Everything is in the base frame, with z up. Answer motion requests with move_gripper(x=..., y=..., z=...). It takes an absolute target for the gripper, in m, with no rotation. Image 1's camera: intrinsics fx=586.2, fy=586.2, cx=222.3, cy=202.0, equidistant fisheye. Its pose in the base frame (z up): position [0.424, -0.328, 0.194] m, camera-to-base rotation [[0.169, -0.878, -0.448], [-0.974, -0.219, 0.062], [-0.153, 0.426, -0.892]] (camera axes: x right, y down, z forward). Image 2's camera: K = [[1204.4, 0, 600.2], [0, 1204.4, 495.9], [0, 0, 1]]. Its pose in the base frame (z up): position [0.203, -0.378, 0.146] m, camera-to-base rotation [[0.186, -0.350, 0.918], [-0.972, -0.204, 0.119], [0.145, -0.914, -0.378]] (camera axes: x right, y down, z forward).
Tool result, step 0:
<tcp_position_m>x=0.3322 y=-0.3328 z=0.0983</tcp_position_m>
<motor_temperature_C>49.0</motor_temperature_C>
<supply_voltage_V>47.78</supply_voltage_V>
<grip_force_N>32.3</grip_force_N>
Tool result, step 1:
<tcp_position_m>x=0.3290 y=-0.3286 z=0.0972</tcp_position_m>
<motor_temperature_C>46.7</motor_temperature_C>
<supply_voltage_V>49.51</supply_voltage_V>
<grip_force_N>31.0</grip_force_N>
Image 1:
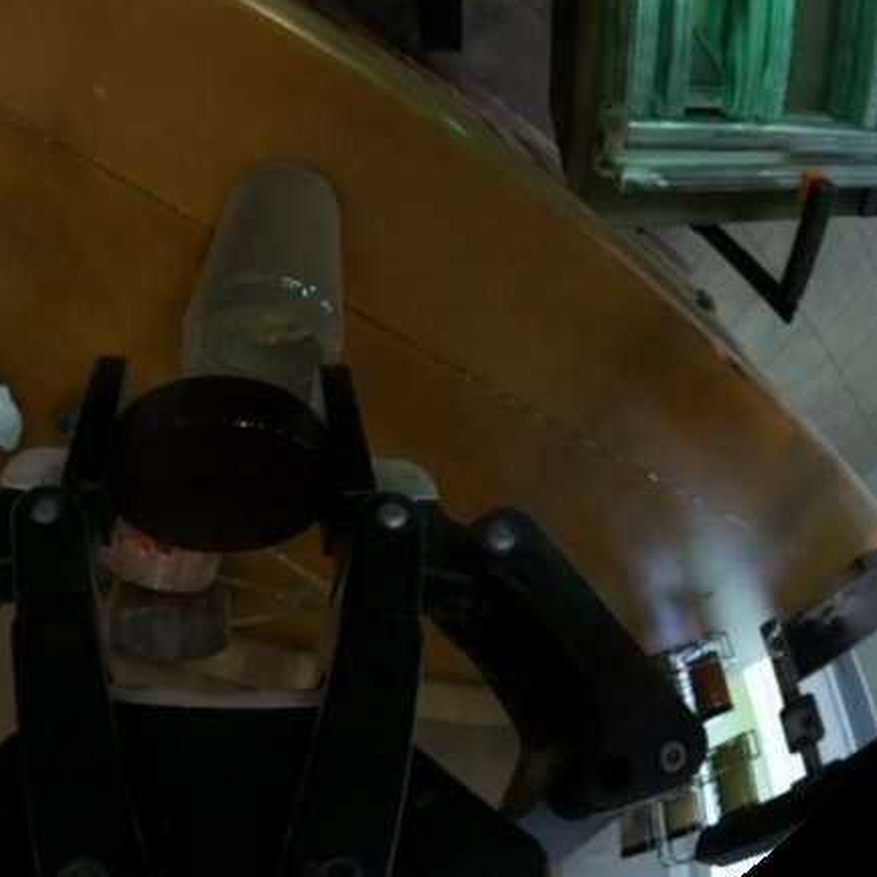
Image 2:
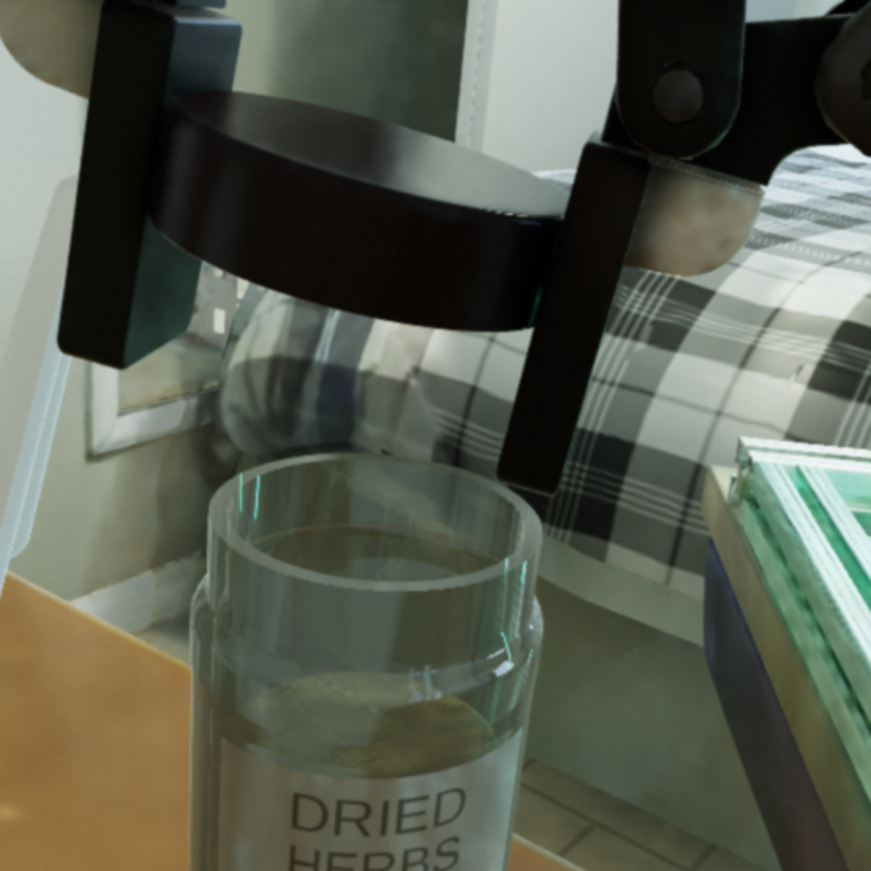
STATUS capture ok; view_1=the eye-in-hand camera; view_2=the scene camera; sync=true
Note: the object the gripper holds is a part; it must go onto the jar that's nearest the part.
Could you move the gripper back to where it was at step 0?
move_gripper(x=0.3322, y=-0.3328, z=0.0983)
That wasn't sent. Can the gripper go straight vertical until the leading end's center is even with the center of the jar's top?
move_gripper(x=0.3290, y=-0.3286, z=0.0680)
